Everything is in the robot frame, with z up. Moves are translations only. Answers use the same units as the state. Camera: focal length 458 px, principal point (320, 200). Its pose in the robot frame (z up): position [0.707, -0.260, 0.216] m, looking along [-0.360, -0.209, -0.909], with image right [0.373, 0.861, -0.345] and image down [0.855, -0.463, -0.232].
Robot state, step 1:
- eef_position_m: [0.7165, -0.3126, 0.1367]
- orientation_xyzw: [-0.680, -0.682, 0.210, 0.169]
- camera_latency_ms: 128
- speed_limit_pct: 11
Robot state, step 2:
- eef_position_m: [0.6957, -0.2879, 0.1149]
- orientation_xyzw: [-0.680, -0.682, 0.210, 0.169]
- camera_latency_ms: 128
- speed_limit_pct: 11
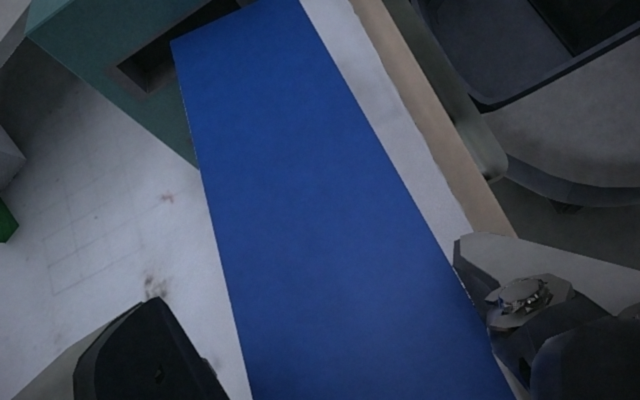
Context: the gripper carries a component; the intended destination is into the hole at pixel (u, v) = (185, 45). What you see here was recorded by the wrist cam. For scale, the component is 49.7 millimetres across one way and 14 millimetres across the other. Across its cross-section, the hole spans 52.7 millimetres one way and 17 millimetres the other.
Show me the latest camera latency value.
128 ms

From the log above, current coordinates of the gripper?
[0.6957, -0.2879, 0.1149]
